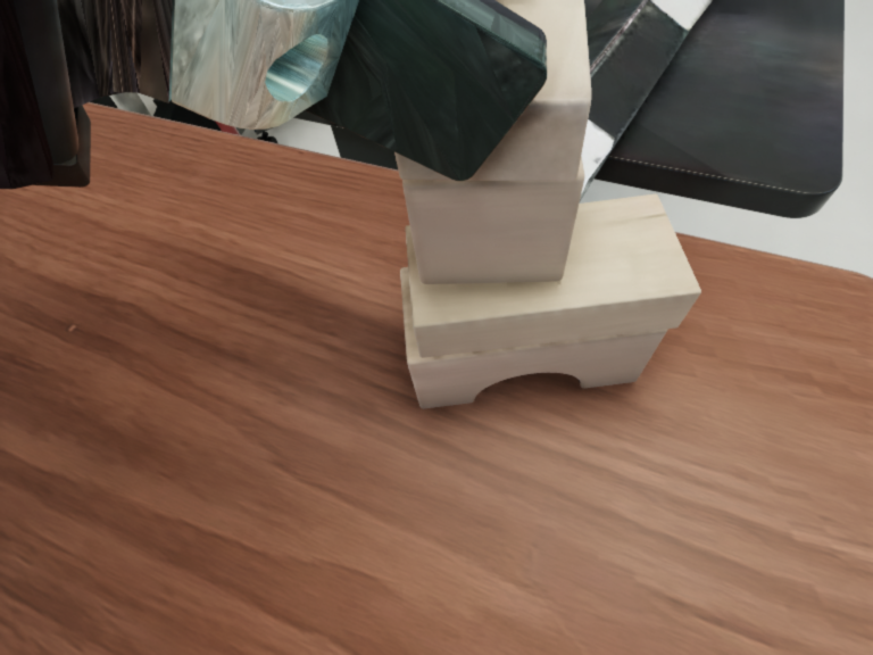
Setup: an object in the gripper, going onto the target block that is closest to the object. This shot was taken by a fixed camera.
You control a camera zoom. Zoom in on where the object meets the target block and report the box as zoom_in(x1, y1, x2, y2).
zoom_in(310, 0, 680, 370)
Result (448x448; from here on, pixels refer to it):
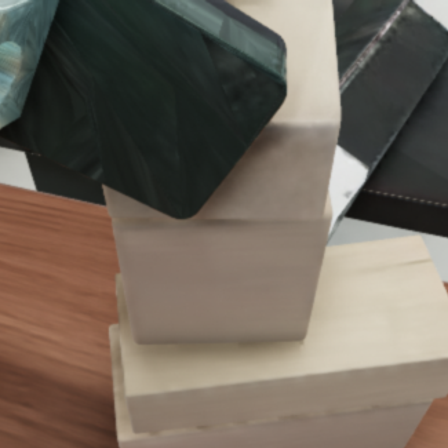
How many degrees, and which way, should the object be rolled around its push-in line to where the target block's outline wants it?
4° counterclockwise.
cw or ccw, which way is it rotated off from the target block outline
cw
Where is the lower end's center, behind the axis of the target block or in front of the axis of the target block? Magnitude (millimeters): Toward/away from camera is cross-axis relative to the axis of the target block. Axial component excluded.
0.5 mm in front
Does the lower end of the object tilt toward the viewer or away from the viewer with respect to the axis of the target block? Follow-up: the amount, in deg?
0 degrees
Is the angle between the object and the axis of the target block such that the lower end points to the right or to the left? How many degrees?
0 degrees
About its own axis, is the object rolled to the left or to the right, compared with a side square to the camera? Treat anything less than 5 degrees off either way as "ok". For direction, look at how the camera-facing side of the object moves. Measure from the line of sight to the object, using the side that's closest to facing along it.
ok
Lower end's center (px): (219, 150)
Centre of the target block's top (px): (218, 149)
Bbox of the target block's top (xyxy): [109, 85, 336, 223]
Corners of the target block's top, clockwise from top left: (122, 97), (313, 85), (336, 213), (109, 223)
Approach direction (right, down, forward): [0.09, 0.52, 0.85]
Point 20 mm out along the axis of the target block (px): (219, 4)
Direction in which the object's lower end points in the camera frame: [0.09, 0.51, 0.85]
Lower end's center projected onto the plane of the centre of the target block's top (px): (219, 151)
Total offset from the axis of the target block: 0.5 mm
